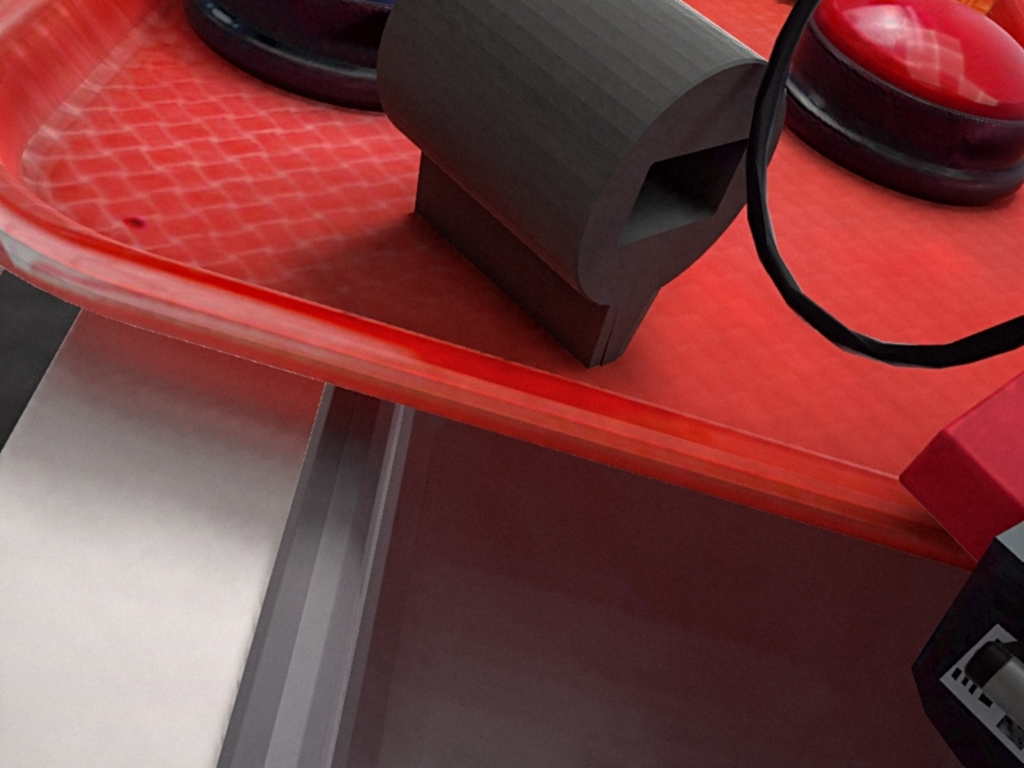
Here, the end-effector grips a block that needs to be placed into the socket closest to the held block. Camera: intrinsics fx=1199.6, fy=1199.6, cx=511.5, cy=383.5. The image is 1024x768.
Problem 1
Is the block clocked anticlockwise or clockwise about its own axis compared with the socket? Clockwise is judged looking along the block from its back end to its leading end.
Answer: Anticlockwise
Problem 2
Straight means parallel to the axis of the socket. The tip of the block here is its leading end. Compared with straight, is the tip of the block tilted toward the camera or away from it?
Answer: The tip is tilted 4° toward the camera.
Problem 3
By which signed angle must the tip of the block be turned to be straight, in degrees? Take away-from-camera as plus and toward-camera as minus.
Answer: +4°
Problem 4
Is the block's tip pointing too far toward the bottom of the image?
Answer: No
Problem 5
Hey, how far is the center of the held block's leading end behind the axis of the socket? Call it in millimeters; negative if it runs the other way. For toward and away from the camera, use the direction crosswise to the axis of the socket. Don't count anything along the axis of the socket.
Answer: 3
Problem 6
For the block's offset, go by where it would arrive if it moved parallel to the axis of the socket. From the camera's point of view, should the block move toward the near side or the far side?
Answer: Toward the near side.
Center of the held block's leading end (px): x=964, y=420
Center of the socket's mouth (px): x=685, y=191
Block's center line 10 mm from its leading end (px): x=1013, y=468
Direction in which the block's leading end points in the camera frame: [-0.61, -0.71, 0.35]
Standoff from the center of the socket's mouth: 60 mm
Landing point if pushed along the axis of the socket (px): x=688, y=199
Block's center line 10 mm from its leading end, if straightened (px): x=1017, y=463
